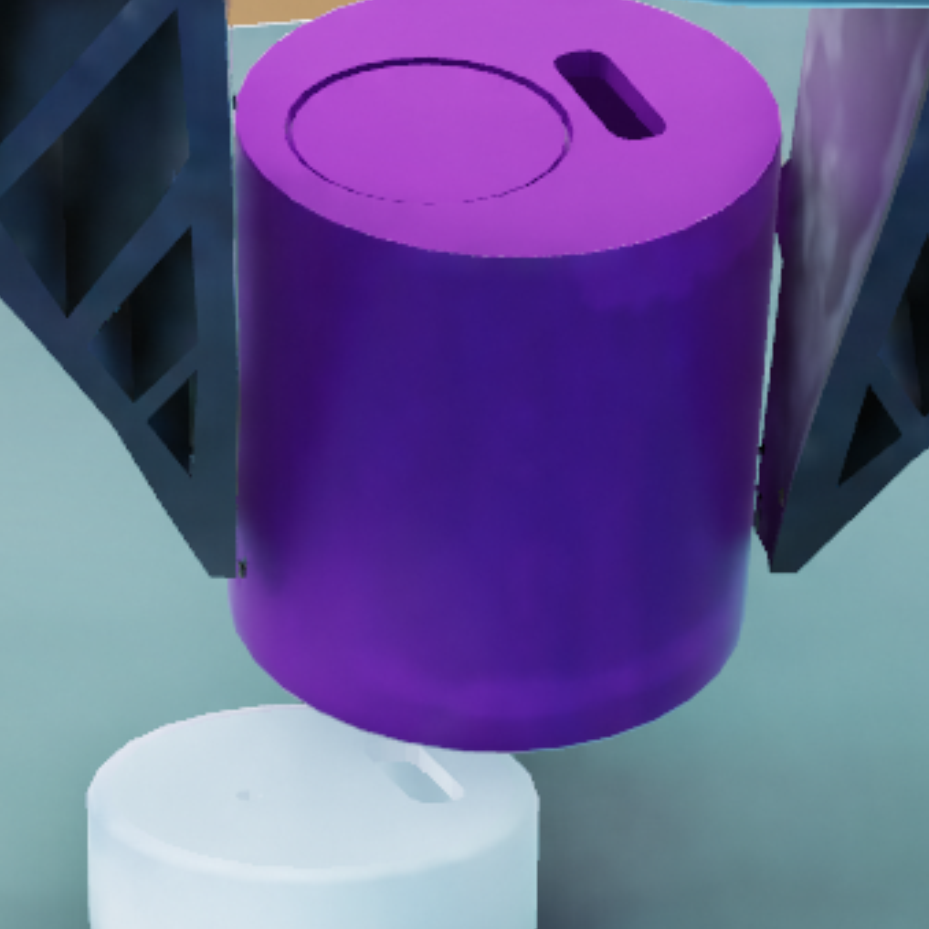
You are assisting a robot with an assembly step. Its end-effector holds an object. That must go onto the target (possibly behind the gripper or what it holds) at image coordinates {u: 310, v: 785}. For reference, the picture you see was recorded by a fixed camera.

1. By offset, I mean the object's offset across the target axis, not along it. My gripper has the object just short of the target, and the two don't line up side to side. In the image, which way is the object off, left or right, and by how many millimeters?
Right, 9 mm
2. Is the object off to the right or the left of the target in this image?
The right
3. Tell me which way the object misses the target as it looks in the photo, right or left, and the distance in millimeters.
Right, 9 millimeters
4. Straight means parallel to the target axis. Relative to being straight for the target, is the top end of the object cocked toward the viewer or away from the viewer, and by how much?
Toward the viewer, 14°
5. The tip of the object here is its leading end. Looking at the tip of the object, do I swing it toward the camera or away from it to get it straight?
Toward
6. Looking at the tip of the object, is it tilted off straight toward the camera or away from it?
Away
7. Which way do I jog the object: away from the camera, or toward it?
toward
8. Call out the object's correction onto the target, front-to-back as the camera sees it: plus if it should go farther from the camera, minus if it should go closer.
-15 mm
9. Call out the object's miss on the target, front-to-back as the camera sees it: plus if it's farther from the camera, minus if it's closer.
+15 mm
